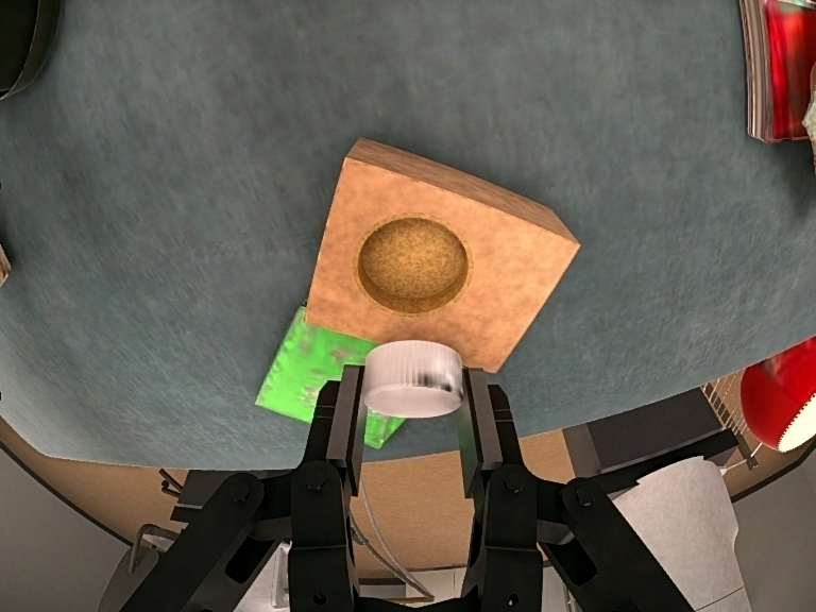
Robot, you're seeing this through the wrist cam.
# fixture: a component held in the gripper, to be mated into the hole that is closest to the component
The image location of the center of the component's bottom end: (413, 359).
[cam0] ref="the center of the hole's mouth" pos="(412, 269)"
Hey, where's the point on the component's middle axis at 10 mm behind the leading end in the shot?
(413, 387)
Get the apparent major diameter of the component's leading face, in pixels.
95
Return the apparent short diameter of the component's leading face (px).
41
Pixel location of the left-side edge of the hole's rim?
(357, 269)
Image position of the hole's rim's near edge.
(412, 217)
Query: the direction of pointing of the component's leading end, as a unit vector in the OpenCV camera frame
[0.02, -0.83, 0.55]
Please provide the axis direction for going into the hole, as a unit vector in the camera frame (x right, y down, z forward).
[0.01, -0.59, 0.81]
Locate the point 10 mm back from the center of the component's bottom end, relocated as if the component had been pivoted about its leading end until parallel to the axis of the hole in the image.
(413, 381)
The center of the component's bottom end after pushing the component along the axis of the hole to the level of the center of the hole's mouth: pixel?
(413, 323)
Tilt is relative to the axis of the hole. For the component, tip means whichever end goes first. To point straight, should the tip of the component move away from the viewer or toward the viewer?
away
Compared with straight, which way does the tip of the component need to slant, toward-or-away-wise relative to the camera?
Away from the camera
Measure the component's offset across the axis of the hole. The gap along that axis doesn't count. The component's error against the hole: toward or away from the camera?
Away
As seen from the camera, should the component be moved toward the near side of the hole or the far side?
near
